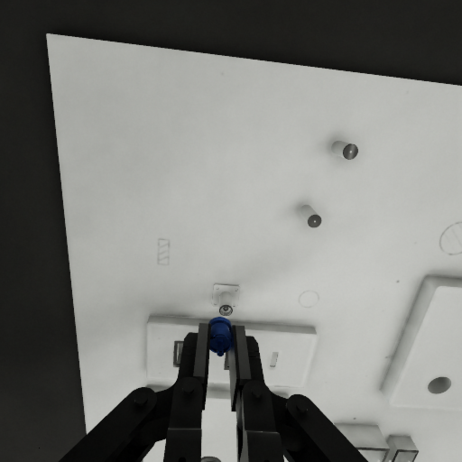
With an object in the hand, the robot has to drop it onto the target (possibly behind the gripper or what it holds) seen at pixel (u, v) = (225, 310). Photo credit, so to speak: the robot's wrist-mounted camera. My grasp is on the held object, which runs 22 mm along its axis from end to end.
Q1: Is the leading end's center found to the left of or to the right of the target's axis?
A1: Left

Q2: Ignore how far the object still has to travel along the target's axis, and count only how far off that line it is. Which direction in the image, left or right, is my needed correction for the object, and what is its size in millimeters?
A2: Right, 3.8 mm

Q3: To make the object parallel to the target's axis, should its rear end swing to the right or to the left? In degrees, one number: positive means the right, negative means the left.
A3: -1

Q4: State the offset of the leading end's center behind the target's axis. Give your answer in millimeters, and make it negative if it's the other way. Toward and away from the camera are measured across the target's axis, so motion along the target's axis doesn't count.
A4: 3.2

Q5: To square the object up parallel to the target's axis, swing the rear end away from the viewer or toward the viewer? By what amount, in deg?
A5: 1° away
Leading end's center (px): (219, 326)
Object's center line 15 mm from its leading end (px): (219, 344)
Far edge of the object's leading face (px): (219, 336)
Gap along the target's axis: 10.4 mm
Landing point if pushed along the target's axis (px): (219, 315)
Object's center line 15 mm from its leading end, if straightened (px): (219, 344)
